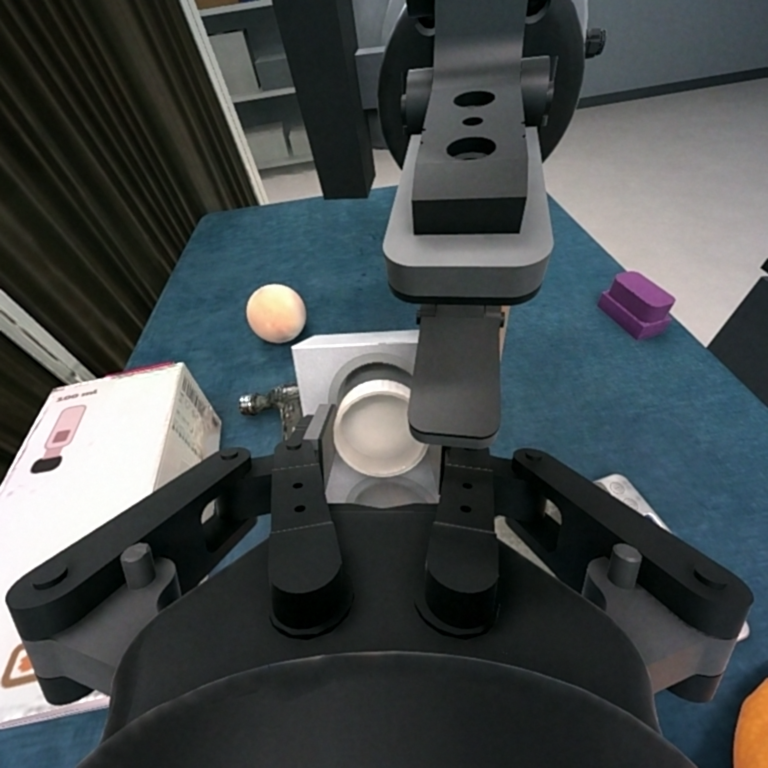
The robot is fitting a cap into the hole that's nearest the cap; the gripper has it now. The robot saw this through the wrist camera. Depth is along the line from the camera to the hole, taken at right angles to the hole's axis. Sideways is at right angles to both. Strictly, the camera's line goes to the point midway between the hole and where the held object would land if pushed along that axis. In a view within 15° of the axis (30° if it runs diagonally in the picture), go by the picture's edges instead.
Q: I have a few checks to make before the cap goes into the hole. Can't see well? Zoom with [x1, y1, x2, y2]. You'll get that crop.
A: [280, 280, 490, 490]
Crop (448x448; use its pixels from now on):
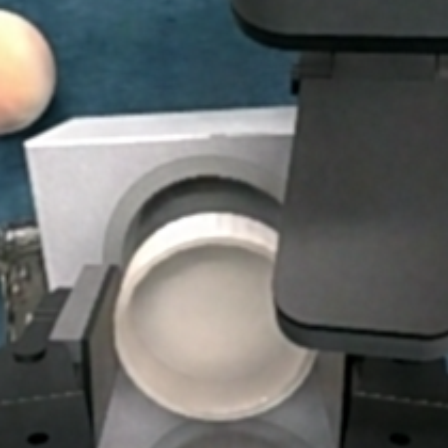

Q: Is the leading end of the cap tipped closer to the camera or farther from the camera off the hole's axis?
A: Farther

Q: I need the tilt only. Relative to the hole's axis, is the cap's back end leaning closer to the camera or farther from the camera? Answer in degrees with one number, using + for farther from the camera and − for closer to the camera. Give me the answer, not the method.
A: -6

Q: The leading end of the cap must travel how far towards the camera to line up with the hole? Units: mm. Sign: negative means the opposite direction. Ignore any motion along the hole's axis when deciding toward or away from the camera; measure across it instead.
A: 2

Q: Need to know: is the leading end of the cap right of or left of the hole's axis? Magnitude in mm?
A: 3 mm right

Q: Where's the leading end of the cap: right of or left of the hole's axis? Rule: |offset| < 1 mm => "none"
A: Right

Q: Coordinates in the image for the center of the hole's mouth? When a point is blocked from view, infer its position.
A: [216, 271]

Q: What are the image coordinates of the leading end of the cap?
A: [217, 299]

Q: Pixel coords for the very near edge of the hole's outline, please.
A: [262, 188]

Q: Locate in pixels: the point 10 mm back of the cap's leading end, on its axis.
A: [216, 319]

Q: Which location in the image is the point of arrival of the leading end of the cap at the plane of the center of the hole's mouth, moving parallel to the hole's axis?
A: [224, 286]

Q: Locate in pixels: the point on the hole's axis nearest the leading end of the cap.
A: [208, 284]

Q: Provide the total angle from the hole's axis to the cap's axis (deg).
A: 12
